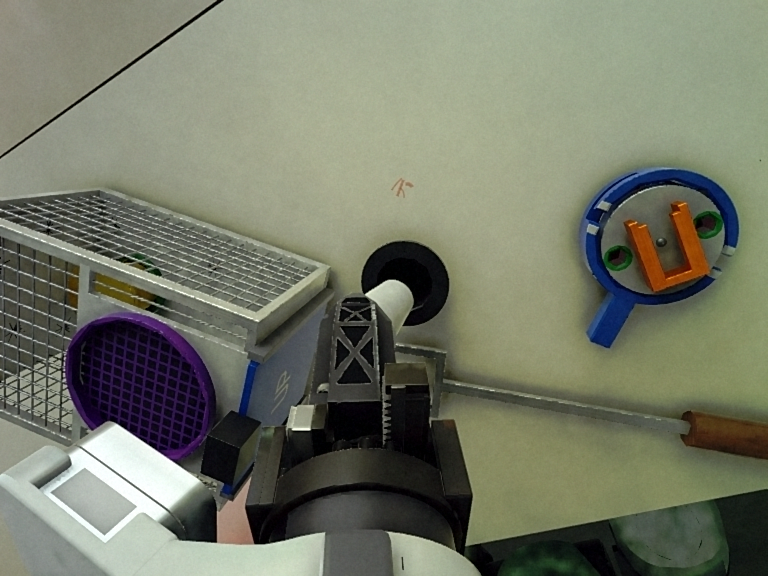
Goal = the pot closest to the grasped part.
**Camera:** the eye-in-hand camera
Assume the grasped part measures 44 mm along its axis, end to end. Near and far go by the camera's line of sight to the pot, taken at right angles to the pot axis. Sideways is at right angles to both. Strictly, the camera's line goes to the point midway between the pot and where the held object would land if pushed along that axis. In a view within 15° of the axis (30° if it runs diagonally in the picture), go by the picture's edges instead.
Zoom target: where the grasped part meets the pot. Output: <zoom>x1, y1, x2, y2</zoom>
<zoom>340, 240, 450, 350</zoom>
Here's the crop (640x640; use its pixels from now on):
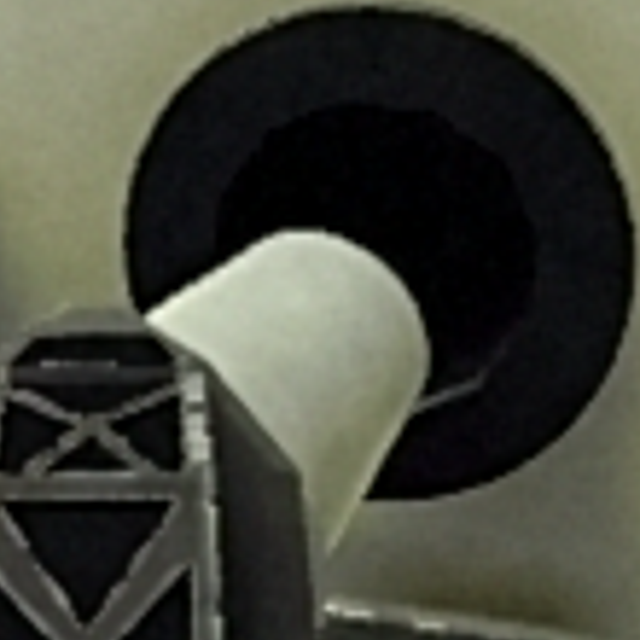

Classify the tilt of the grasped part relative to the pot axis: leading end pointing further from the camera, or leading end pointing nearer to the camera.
Nearer

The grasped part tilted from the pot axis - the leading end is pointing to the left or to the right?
Right

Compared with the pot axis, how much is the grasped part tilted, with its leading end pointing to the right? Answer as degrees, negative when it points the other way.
+8

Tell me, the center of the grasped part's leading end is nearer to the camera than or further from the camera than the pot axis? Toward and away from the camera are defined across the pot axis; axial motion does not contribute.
Further

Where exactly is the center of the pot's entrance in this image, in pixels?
(373,260)

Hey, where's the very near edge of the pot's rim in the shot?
(453,129)

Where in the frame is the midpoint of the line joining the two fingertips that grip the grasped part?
(143,529)

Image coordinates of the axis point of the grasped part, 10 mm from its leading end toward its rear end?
(277,384)

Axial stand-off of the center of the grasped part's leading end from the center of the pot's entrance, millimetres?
15.4 mm

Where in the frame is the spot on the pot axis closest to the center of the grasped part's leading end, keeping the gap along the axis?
(344,308)

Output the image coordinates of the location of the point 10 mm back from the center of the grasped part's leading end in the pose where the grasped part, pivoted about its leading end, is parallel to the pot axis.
(307,364)

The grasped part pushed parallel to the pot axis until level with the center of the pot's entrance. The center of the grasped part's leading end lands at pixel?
(359,280)
